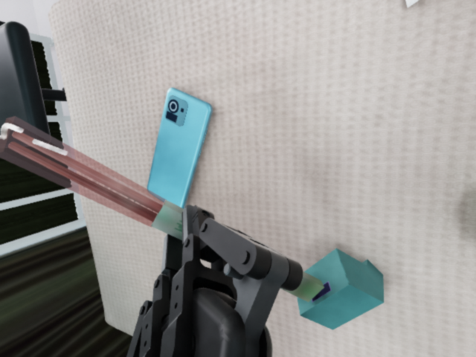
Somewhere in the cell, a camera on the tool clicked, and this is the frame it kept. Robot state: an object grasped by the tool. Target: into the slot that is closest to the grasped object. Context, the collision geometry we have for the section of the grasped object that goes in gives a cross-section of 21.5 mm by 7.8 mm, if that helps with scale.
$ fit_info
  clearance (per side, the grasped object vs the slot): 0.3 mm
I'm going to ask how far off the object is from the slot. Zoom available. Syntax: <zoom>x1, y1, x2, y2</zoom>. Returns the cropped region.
<zoom>270, 250, 370, 350</zoom>
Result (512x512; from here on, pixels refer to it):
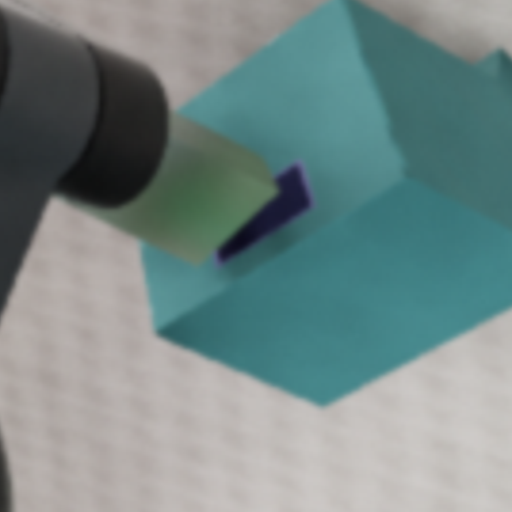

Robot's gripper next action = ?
Turn the object 11° clockwise, as seen from its tail end. Move the object 1.8 mm up in the image and 1.6 mm closer to the camera. Then push it straight in.

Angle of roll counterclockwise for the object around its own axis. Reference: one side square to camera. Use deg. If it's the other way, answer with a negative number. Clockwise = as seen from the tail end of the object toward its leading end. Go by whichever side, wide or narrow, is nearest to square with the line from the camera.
-34
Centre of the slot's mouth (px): (258, 213)
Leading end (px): (230, 212)
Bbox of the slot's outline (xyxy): [210, 162, 311, 264]
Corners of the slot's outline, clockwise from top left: (210, 220), (298, 162), (311, 206), (219, 264)
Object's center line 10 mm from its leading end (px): (188, 191)
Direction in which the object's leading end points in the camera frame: [0.82, 0.49, 0.29]
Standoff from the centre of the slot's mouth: 4.5 mm
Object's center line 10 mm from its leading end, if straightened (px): (188, 191)
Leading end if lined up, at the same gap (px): (240, 205)
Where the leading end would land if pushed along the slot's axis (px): (249, 220)
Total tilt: 1°
